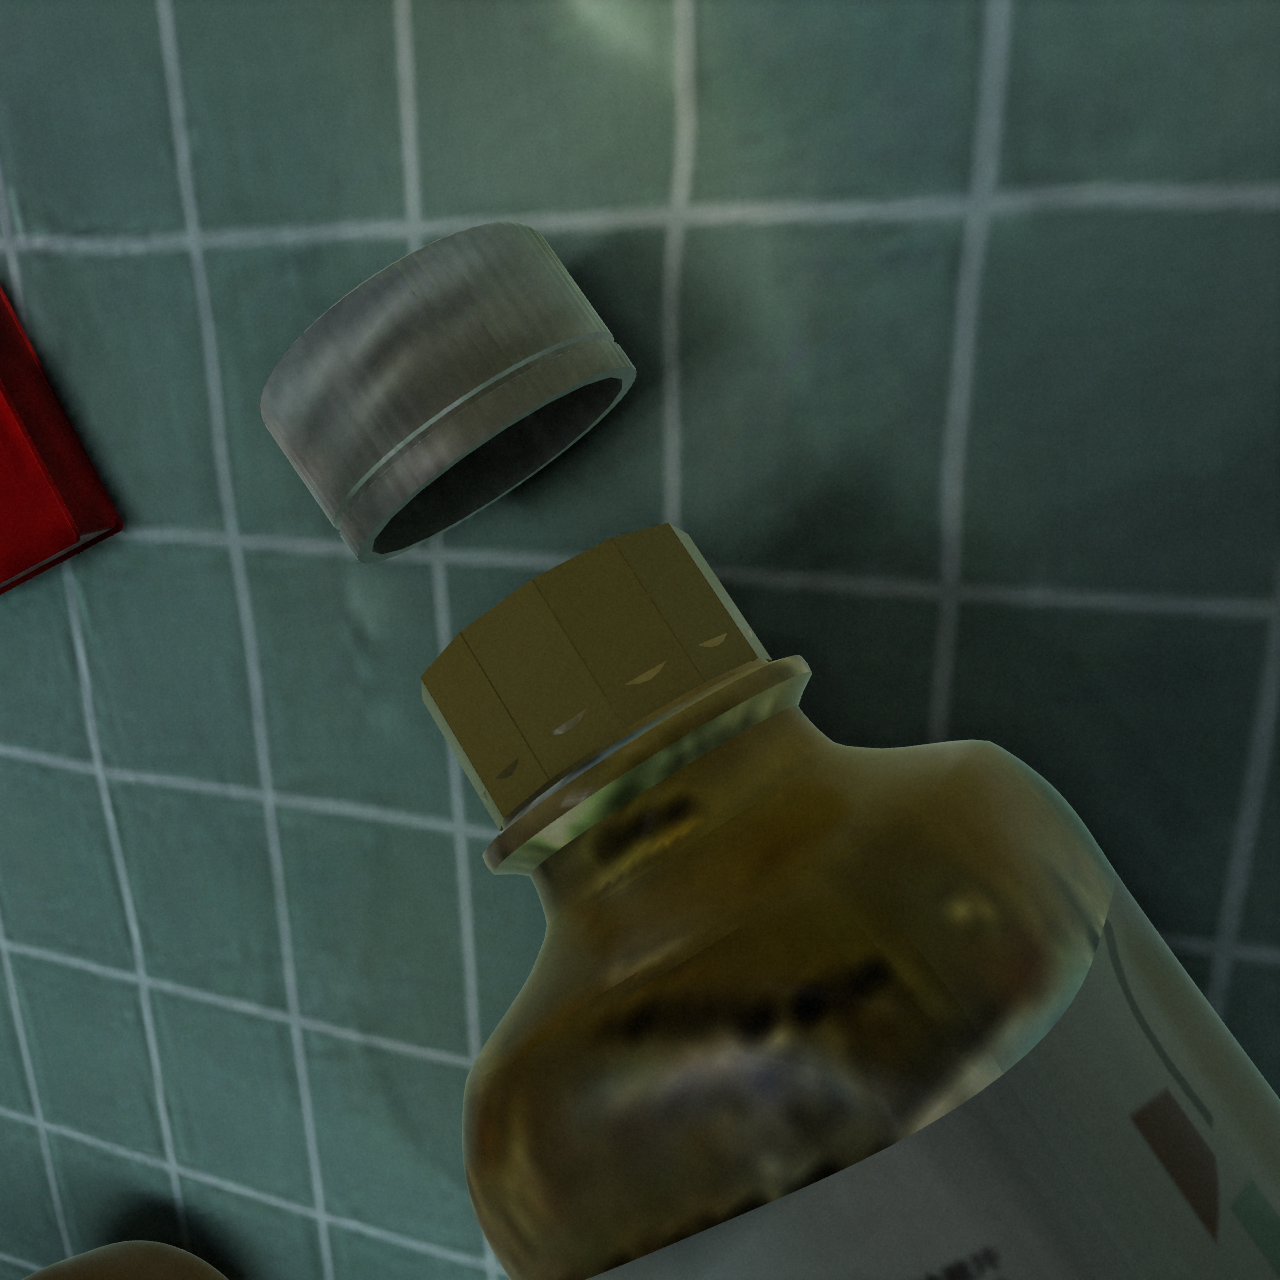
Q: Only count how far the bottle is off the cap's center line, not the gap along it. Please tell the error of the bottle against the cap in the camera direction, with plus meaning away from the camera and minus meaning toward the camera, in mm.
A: -10.6 mm

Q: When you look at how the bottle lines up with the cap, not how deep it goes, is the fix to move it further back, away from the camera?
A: Yes

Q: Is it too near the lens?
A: Yes

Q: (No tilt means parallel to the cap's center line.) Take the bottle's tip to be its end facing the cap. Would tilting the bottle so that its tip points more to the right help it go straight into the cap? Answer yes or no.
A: no

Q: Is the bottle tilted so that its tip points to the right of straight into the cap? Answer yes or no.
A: yes

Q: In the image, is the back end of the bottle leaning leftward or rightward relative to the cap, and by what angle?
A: Leftward, 3°

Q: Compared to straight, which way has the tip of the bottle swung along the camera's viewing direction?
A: Away from the camera

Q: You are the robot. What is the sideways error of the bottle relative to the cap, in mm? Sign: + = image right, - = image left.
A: -4.5 mm

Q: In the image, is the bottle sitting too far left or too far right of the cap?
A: Left

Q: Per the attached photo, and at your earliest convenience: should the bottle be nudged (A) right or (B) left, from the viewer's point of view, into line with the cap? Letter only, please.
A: A
